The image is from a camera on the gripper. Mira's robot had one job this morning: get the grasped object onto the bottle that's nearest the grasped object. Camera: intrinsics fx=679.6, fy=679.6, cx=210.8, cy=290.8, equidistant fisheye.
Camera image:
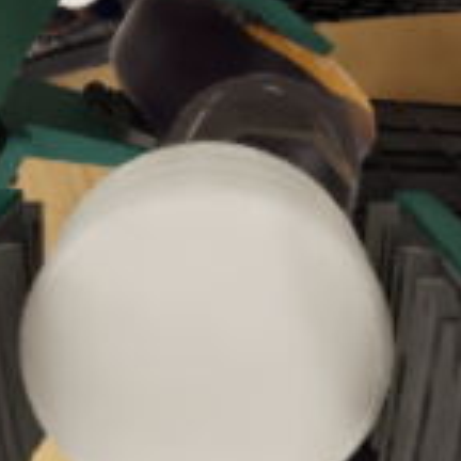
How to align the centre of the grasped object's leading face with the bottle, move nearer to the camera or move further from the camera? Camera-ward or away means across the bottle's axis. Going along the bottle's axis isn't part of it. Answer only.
further
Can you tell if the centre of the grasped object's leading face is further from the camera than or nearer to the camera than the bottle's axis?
nearer
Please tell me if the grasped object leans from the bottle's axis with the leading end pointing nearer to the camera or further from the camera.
further
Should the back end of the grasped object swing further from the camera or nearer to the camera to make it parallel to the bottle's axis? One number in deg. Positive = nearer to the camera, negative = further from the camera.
-7
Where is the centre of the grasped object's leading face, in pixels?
(207, 295)
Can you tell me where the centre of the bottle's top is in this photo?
(268, 211)
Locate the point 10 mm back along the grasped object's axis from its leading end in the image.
(207, 333)
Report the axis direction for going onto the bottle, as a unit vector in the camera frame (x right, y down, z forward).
[0.01, -0.51, 0.86]
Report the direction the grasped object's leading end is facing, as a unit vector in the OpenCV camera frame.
[0.00, -0.40, 0.92]
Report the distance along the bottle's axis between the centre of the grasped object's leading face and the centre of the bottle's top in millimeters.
36.1 mm
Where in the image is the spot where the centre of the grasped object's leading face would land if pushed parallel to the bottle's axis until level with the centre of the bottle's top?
(211, 181)
